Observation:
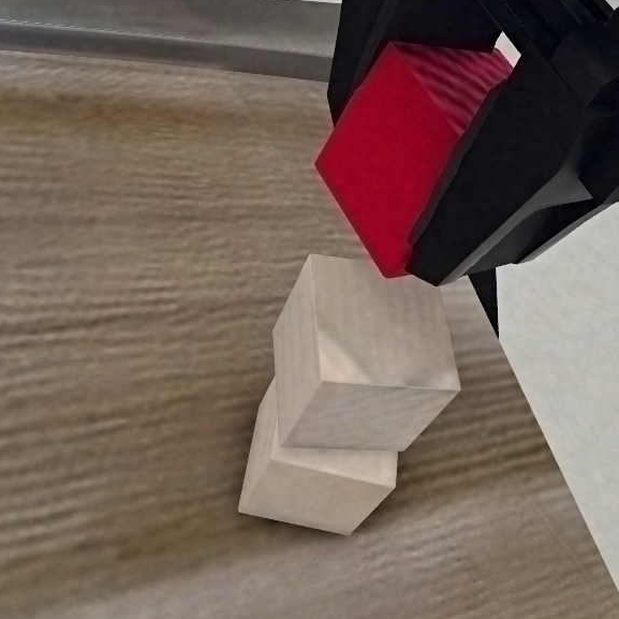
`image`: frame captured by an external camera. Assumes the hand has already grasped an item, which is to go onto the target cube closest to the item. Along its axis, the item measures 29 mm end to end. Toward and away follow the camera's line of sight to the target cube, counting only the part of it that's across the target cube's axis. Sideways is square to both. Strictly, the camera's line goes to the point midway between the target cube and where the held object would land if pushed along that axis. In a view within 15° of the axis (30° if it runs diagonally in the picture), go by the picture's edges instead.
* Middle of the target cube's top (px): [385, 319]
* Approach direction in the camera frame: [-0.39, 0.55, 0.73]
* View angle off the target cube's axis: 42°
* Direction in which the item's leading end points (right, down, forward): [-0.48, 0.58, 0.66]
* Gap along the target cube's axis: 16 mm
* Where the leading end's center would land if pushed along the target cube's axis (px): [375, 261]
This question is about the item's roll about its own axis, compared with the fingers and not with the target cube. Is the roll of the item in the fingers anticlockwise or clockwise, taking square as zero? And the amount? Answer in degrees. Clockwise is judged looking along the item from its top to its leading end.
2° anticlockwise
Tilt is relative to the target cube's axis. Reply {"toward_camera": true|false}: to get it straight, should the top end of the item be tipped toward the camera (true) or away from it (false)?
{"toward_camera": true}
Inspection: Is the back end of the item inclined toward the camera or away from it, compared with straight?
The back end is inclined 5° away from the camera.
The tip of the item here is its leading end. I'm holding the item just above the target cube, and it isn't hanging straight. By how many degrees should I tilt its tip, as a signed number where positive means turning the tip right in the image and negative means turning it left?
3°
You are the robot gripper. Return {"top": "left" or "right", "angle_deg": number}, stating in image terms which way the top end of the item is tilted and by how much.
{"top": "right", "angle_deg": 3}
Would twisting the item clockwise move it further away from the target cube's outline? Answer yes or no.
No
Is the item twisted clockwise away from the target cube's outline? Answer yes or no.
No
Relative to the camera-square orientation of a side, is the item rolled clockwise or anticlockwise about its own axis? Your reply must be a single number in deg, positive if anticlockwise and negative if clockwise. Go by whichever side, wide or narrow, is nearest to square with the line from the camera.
-33
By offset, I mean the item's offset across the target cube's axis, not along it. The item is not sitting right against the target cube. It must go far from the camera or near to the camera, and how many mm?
Near to the camera, by 12 mm.
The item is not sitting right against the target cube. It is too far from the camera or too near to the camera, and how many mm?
Too far from the camera, by 12 mm.
